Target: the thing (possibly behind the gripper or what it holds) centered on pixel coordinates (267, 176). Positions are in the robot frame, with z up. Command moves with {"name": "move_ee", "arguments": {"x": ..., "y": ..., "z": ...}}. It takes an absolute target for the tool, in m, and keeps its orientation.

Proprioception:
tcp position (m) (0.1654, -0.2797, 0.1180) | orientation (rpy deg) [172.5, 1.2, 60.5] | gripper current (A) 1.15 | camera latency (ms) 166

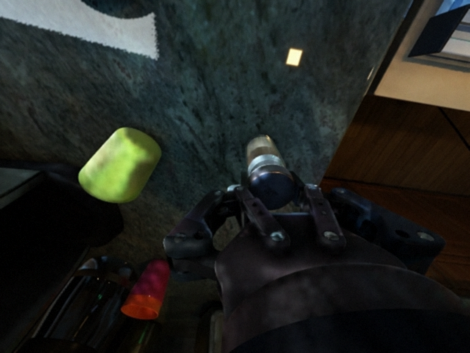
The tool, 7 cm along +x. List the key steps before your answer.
Now at (0.1654, -0.2797, 0.1180)
Move by (0.0700, 0.0000, 0.0000)
x: 0.1654 + 0.0700 = 0.2354
y: -0.2797 + 0.0000 = -0.2797
z: 0.1180 + 0.0000 = 0.1180
=> {"name": "move_ee", "arguments": {"x": 0.2354, "y": -0.2797, "z": 0.1180}}
